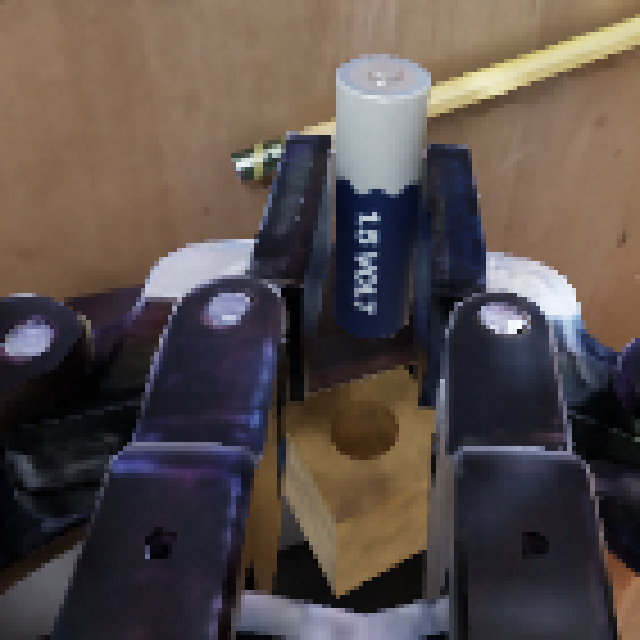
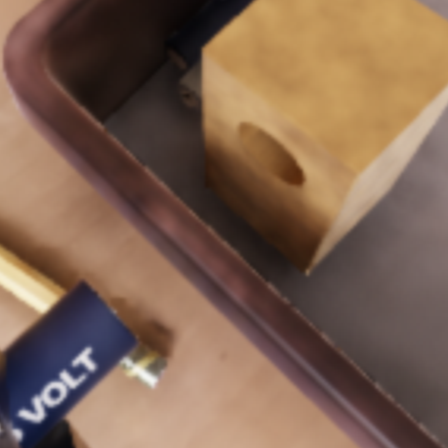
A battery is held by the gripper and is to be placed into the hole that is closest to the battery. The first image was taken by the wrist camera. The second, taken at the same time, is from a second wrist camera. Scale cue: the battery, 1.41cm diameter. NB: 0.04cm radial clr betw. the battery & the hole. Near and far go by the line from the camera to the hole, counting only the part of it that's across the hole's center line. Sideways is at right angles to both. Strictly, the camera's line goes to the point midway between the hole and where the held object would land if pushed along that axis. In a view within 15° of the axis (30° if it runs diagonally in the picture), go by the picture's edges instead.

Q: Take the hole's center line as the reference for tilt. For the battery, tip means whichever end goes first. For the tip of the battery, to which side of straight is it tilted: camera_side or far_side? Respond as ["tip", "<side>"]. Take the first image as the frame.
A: ["tip", "camera_side"]
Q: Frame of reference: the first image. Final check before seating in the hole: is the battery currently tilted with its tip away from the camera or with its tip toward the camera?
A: It is tilted with its tip 2.3° toward the camera.
